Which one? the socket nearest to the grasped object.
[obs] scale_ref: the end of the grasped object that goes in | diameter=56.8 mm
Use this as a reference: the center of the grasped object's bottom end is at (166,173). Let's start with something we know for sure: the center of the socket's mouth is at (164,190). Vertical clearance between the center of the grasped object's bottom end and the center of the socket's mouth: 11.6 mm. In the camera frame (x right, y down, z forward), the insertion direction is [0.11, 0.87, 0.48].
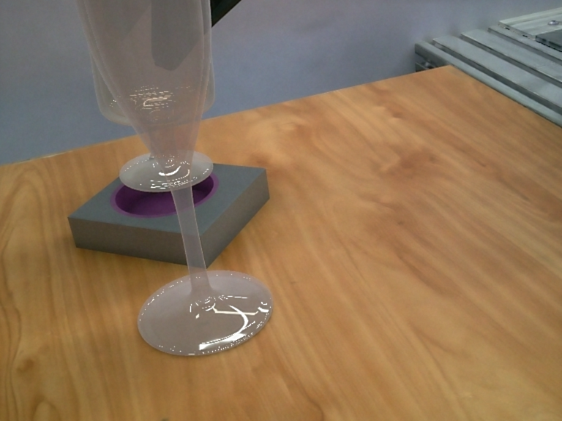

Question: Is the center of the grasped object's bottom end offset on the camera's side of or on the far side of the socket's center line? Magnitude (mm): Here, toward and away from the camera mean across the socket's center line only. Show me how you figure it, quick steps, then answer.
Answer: Leading end at (166,173), socket at (164,190)
Gap along the axis ≈ 11.6 mm
Pushed straight in, it lands at (170,190)
Its miss has a component of 0.7 px towards the camera
Scale that way ≈ 0.71 px/mm
Offset = 0.7 / 0.71 = 1.0 mm
Final answer: 1.0 mm to the camera's side
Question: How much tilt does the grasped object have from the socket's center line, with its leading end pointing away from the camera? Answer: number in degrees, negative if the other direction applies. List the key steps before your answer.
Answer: Leading end at (166,173)
10 mm back along its center line: (165,158)
If it were straight, that would be at (163,158)
The difference has a component of 0.2 px away from the camera
At about 0.67 px/mm, that's 0.2 / 0.67 = 0.3 mm
Its top leans asin(0.3 / 10) = 2° that way, so its leading end points towards the camera
Final answer: -2
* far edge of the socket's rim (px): (160,170)
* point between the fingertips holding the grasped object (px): (126,38)
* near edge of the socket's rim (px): (169,213)
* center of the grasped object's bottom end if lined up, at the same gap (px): (161,173)
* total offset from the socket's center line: 3.7 mm
